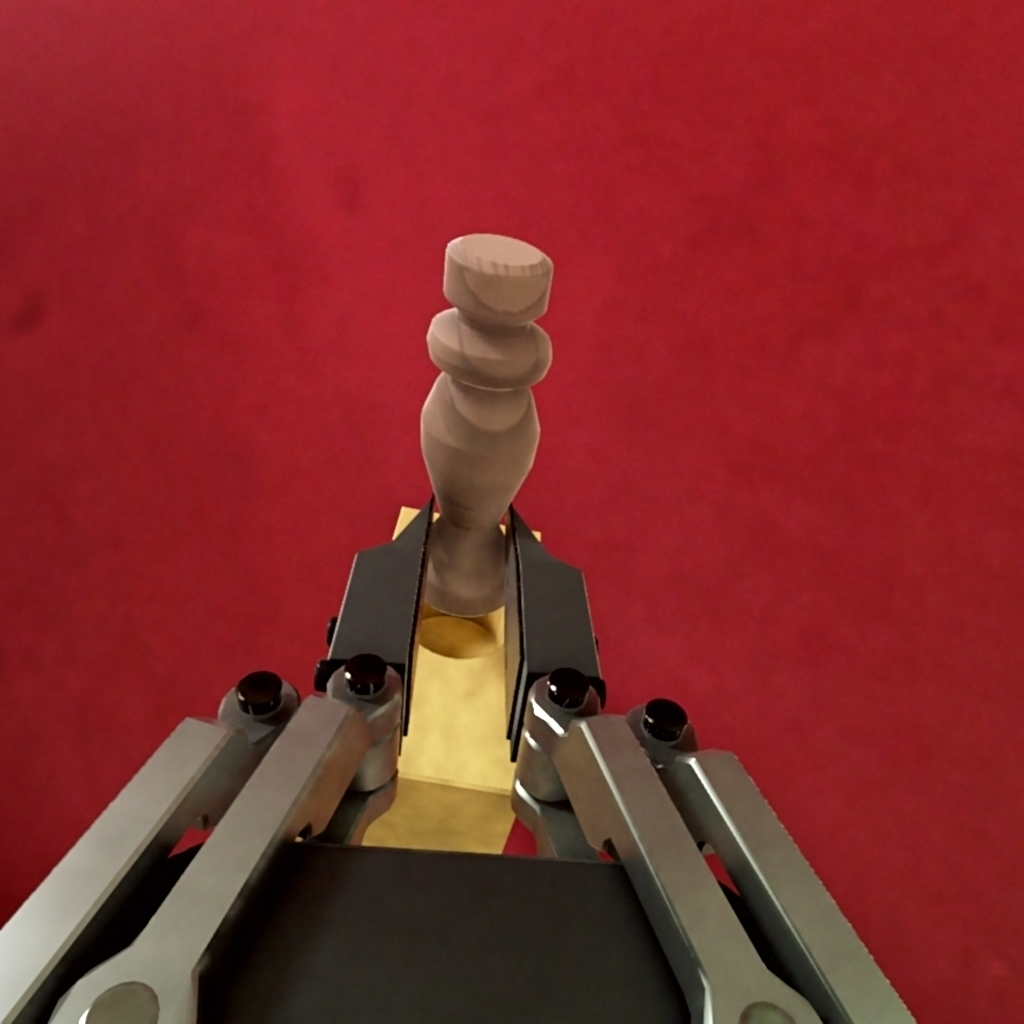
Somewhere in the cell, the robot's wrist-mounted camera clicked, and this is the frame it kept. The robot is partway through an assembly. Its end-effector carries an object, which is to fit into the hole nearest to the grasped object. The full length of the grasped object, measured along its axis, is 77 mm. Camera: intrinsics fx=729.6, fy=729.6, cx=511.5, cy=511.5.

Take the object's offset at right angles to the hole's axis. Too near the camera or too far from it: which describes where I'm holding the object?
Too near the camera.
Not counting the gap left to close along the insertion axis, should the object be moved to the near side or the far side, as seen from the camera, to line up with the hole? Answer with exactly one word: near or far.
far
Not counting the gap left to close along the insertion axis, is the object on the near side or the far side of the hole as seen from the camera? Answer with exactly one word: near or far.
near
